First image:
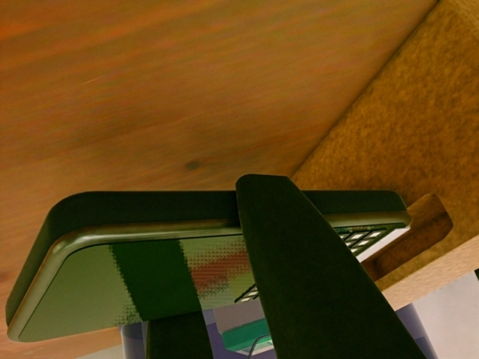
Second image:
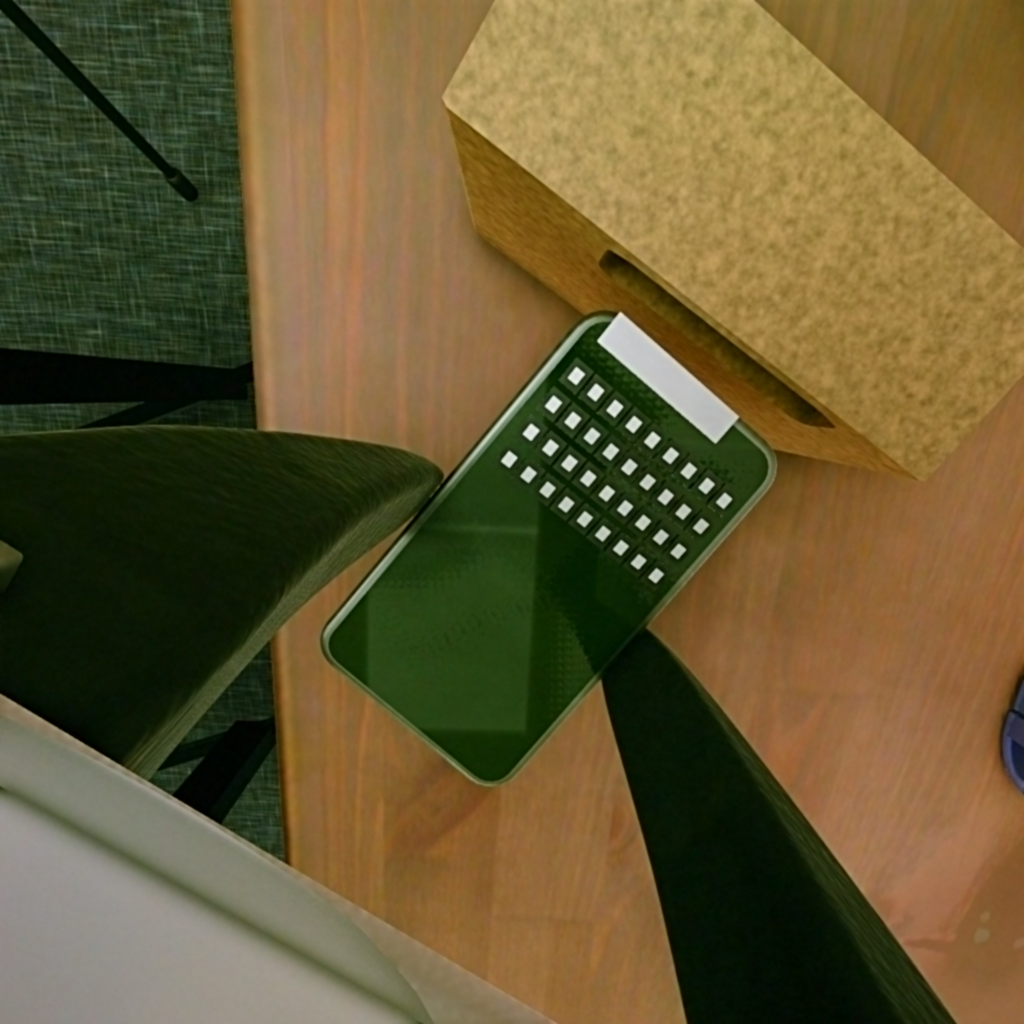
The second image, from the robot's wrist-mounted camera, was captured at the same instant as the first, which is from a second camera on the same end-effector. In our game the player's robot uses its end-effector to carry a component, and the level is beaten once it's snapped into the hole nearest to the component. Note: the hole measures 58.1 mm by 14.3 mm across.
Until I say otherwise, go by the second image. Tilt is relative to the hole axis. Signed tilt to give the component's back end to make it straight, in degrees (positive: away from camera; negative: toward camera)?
+3°

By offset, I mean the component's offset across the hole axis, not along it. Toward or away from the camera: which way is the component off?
Away from the camera

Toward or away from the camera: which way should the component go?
Toward the camera

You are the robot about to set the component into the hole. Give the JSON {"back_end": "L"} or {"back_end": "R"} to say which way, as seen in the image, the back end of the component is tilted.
{"back_end": "L"}

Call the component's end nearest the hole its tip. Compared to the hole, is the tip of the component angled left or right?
Right.

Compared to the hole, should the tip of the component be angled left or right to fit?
Left.
